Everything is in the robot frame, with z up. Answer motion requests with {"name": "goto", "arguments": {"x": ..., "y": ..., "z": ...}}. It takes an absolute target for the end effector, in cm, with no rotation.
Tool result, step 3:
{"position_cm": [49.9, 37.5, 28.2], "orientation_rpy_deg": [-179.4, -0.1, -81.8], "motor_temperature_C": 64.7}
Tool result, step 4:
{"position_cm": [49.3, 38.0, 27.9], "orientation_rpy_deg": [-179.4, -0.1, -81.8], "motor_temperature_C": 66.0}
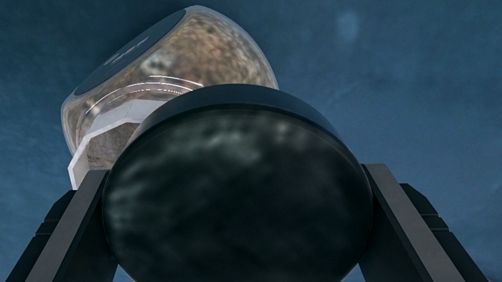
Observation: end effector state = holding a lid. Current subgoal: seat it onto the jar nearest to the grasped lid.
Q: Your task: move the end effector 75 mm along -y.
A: {"name": "goto", "arguments": {"x": 49.3, "y": 30.5, "z": 27.9}}
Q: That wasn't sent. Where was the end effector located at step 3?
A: [49.9, 37.5, 28.2]
